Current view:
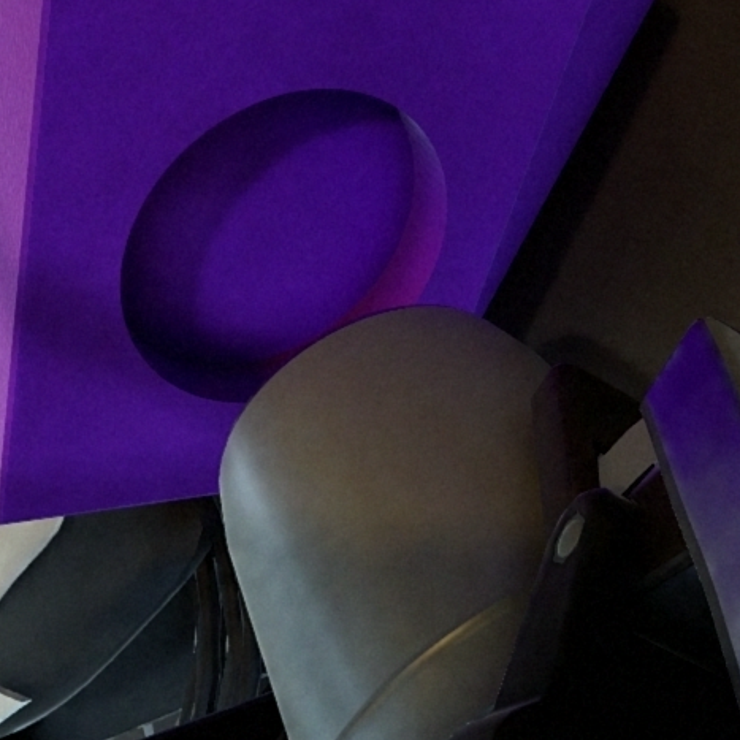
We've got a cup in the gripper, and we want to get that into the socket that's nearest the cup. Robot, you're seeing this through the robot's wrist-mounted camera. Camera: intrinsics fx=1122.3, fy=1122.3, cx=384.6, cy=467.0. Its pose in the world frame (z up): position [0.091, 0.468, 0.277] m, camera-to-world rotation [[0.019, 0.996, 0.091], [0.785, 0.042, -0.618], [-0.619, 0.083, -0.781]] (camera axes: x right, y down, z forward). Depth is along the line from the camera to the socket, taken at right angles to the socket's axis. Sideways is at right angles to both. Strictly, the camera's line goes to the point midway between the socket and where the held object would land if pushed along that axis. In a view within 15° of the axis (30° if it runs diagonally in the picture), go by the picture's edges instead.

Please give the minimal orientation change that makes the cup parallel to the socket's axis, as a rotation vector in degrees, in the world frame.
[-2, 0, 3]
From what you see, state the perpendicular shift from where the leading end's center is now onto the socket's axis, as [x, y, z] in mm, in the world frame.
[-11.4, 7.0, 6.0]
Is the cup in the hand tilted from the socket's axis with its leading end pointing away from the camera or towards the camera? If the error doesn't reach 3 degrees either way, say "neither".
neither
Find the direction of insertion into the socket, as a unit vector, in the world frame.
[-0.59, -0.77, -0.23]
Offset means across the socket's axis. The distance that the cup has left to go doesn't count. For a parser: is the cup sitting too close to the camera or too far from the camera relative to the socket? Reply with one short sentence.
It is too far from the camera.
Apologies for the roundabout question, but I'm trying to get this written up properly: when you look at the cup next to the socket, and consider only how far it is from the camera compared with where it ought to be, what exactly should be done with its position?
Move it closer to the camera
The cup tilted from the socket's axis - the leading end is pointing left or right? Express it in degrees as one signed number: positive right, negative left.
+4
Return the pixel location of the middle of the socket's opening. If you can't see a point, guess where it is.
[293, 260]
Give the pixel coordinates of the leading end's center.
[370, 432]
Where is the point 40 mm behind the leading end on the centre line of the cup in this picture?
[480, 605]
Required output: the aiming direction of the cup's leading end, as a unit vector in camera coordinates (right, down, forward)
[-0.43, -0.68, 0.59]
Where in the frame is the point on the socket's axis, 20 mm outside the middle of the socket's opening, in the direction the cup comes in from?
[342, 321]
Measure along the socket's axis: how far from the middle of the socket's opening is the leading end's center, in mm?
33 mm
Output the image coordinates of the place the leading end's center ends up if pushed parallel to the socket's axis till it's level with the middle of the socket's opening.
[289, 324]
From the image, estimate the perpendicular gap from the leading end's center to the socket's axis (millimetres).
15 mm
